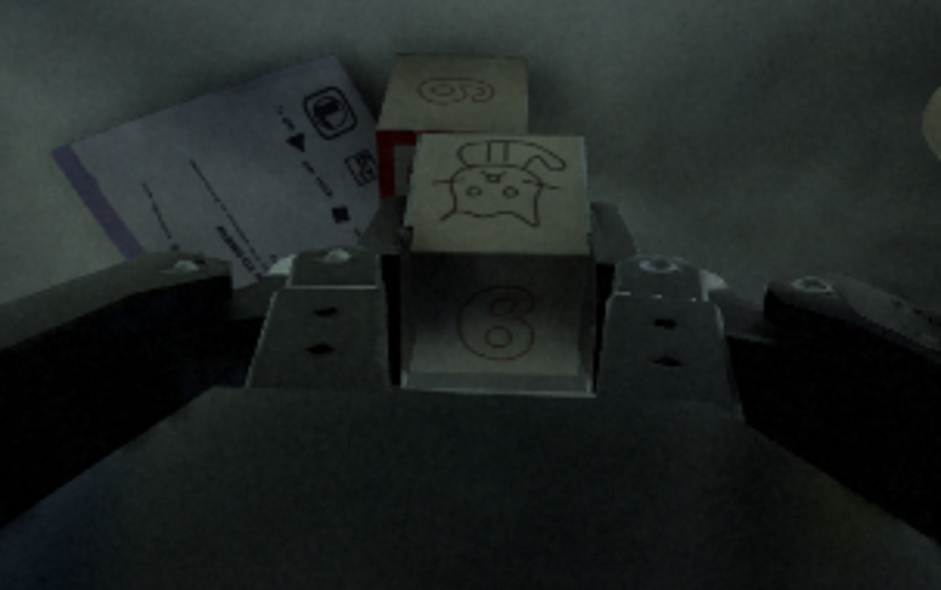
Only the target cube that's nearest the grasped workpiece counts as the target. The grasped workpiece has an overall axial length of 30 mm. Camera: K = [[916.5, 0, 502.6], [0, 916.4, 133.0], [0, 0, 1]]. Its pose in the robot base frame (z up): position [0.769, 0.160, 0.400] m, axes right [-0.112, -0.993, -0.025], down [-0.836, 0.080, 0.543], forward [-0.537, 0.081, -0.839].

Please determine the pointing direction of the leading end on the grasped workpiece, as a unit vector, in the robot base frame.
[0.08, -0.01, -1.00]
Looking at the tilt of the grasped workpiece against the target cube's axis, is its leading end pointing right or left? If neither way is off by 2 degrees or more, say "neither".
neither
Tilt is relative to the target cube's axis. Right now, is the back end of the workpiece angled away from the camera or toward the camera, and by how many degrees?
Away from the camera, 5 degrees
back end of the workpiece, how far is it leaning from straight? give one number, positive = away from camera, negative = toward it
+5°
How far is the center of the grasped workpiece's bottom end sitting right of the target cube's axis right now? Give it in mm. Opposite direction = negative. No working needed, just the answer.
10
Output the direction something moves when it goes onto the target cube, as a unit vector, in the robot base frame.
[0.00, 0.00, -1.00]
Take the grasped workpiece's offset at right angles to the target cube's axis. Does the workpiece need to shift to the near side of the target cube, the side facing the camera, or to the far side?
far
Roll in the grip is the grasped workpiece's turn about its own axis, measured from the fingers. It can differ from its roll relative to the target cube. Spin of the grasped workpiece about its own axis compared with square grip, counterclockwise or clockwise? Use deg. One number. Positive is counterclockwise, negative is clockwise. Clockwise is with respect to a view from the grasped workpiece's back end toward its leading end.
1
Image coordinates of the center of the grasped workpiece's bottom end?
[500, 195]
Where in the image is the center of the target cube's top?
[451, 194]
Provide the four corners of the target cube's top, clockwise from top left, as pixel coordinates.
[374, 129], [527, 135], [521, 254], [381, 249]
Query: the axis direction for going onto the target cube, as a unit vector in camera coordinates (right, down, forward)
[0.02, -0.54, 0.84]
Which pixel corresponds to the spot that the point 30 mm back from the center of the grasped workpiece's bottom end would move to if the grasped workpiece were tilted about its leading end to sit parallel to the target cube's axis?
[495, 307]
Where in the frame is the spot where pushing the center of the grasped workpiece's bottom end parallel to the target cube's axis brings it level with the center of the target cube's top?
[501, 168]
